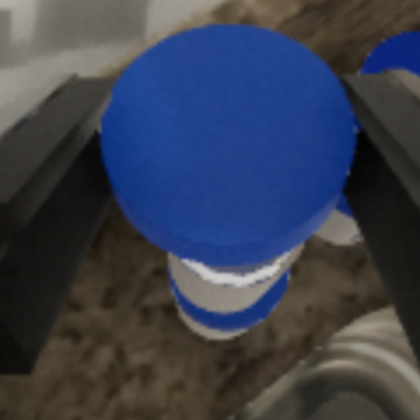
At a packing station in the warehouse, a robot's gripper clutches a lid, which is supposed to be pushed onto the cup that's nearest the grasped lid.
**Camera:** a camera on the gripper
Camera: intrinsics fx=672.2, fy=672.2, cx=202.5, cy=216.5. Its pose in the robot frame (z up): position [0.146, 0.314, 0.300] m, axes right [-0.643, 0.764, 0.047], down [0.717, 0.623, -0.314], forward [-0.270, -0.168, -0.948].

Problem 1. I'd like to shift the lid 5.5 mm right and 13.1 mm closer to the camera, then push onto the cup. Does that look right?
No. That move goes the wrong way. Swing the lid's top 6° right and 4° closer to the camera, pivoting on its lower end. Move the lid 5.5 mm right and 13.1 mm farther from the camera. Then slide it straight on.
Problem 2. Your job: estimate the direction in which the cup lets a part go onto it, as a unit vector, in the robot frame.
[0.00, 0.00, -1.00]
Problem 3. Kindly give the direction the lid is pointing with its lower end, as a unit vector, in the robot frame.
[0.02, 0.12, -0.99]
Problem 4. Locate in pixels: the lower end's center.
[226, 153]
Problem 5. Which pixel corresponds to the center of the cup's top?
[235, 216]
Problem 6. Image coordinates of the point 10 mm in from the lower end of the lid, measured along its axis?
[227, 126]
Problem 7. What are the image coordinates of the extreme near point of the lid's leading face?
[197, 262]
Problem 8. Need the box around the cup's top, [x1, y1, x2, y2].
[169, 155, 300, 280]
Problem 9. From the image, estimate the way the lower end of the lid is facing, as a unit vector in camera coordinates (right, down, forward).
[0.03, 0.40, 0.92]
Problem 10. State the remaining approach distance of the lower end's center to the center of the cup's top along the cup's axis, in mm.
Hard to tell from this far: roughly 60 to 81 mm. A closer look would settle it.
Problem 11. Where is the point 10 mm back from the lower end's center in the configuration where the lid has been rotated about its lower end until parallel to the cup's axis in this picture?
[231, 130]
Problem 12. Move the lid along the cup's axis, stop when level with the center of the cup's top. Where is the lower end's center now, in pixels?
[207, 252]
